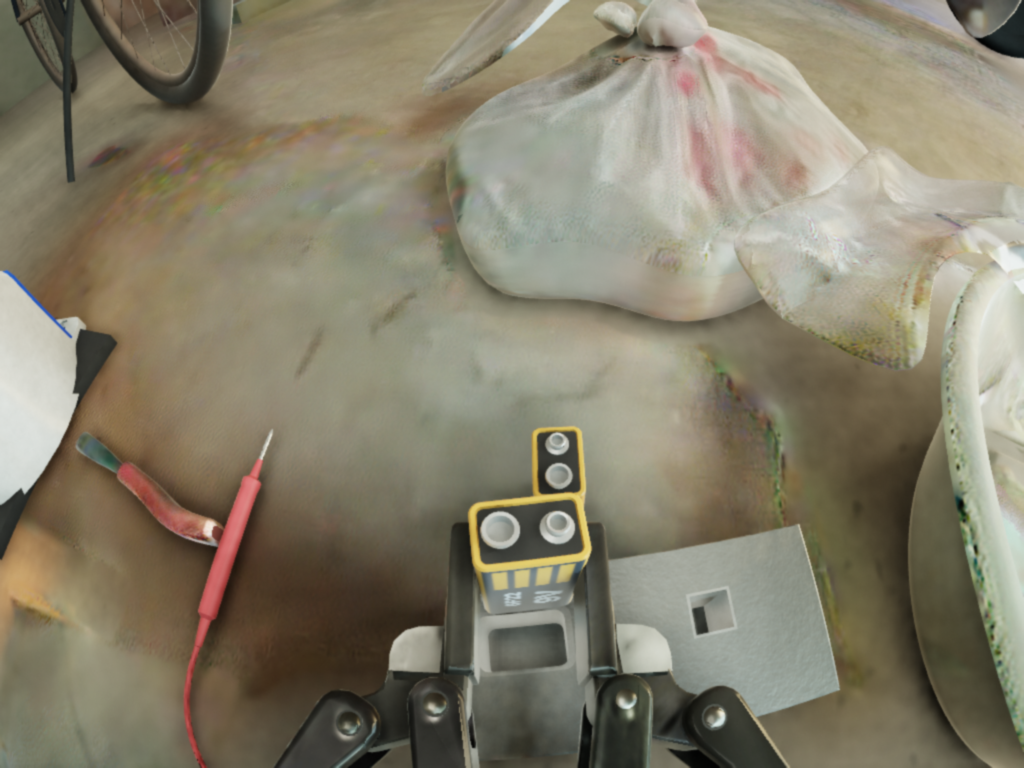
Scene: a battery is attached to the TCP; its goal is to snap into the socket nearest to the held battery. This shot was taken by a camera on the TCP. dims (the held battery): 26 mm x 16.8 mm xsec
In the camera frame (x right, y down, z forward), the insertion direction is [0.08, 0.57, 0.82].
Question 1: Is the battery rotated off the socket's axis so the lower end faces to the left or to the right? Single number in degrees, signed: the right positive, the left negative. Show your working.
Lower end at (525, 584)
30 mm back along its center line: (527, 552)
If it were straight, that would be at (518, 557)
The difference has a component of 9.1 px to the right
At about 4.09 px/mm, that's 9.1 / 4.09 = 2.2 mm
Its back end leans asin(2.2 / 30) = 4° that way, so its lower end points to the left
Answer: -4
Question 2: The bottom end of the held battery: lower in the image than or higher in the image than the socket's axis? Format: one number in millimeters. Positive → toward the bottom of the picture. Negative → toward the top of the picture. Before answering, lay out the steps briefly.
Lower end at (525, 584), socket at (522, 641)
Gap along the axis ≈ 7.5 mm
Pushed straight in, it lands at (527, 589)
Its miss has a component of 51.8 px toward the top of the picture
Scale that way ≈ 3.13 px/mm
Offset = 51.8 / 3.13 = 16.5 mm
Answer: -16.5
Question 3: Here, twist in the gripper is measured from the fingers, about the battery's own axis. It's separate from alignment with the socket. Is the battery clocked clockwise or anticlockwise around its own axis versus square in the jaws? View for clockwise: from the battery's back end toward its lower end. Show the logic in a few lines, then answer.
Across its lower end, its midline runs from (482, 588) to (569, 578)
Square in the fingers, that would run from (482, 583) to (569, 583)
So it's rolled about 7° anticlockwise
Answer: anticlockwise
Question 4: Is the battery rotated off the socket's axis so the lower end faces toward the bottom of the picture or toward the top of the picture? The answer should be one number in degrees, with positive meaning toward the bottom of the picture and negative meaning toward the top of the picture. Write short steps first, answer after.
Lower end at (525, 584)
30 mm back along its center line: (527, 552)
If it were straight, that would be at (518, 557)
The difference has a component of 5.0 px toward the top of the picture
At about 3.87 px/mm, that's 5.0 / 3.87 = 1.3 mm
Its back end leans asin(1.3 / 30) = 2° that way, so its lower end points toward the bottom of the picture
Answer: 2
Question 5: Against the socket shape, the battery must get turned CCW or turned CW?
CW
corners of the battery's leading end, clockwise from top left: (479, 562), (564, 552), (573, 605), (485, 615)
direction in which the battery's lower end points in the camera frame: [0.01, 0.61, 0.79]
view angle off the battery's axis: 15°
